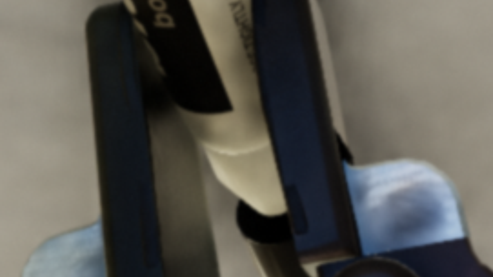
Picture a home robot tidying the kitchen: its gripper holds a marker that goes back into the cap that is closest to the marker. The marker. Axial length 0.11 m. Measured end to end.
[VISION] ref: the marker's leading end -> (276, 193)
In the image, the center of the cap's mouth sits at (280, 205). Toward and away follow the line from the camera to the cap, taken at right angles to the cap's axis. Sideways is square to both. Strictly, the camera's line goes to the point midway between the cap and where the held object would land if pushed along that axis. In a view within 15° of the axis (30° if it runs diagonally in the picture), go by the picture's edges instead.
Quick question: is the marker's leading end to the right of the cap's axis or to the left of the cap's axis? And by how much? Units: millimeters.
Right, 0.4 mm
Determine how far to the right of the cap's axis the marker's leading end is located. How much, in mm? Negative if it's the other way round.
0.4
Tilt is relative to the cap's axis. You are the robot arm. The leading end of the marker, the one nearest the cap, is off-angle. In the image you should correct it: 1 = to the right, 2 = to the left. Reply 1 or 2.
1
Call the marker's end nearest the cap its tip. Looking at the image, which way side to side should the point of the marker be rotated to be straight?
Right
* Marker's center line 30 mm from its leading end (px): (223, 58)
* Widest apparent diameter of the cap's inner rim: 93 px
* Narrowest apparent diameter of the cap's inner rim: 69 px
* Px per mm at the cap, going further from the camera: 4.8
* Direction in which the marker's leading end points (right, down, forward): [0.17, 0.73, 0.66]
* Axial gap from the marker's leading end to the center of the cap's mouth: 3.4 mm
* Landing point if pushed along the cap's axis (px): (283, 206)
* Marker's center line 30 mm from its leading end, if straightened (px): (204, 63)
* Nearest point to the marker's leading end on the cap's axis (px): (273, 193)
